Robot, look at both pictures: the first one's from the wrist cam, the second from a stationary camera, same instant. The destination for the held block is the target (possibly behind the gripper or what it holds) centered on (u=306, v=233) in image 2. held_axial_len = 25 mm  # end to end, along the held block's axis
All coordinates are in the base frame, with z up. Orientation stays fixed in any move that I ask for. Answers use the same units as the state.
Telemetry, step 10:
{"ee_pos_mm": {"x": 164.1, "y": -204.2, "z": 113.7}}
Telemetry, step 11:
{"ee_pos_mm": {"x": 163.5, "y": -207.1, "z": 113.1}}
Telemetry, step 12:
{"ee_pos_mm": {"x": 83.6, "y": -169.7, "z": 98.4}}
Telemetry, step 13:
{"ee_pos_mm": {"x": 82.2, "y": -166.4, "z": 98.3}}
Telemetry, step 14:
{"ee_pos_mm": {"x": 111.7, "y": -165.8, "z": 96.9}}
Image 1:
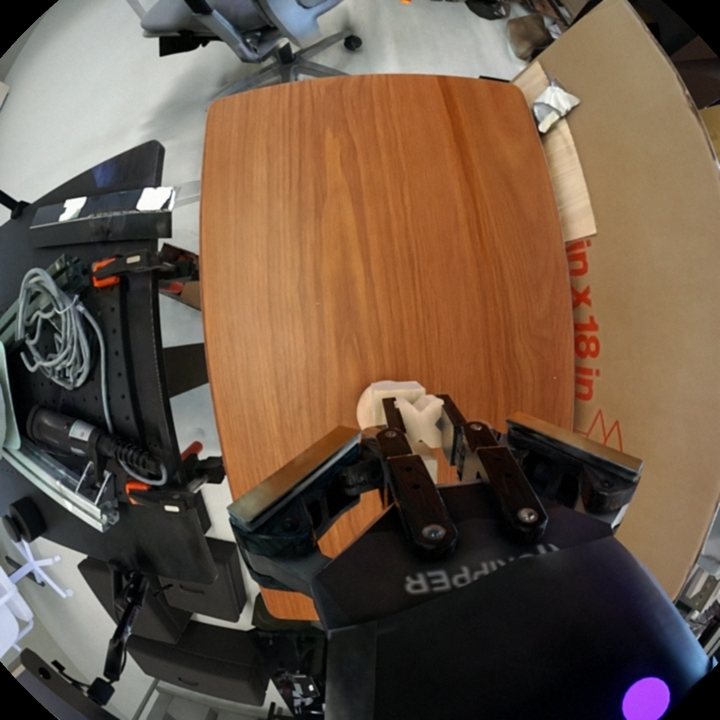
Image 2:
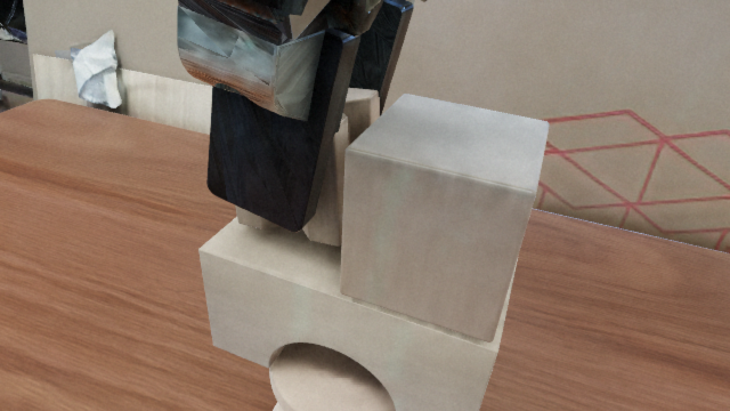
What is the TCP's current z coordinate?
96.9
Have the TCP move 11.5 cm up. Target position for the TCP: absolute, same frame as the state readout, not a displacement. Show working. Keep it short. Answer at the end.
Now at {"x": 111.7, "y": -165.8, "z": 96.9}
Move by {"x": 0.0, "y": 0.0, "z": 115.0}
x: 111.7 + 0.0 = 111.7
y: -165.8 + 0.0 = -165.8
z: 96.9 + 115.0 = 211.9
Answer: {"x": 111.7, "y": -165.8, "z": 211.9}
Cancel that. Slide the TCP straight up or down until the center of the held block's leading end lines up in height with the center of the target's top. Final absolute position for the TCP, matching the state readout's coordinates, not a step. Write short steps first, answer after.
Now at {"x": 111.7, "y": -165.8, "z": 96.9}
Move by {"x": 0.0, "y": 0.0, "z": -2.4}
x: 111.7 + 0.0 = 111.7
y: -165.8 + 0.0 = -165.8
z: 96.9 - 2.4 = 94.5
Answer: {"x": 111.7, "y": -165.8, "z": 94.5}
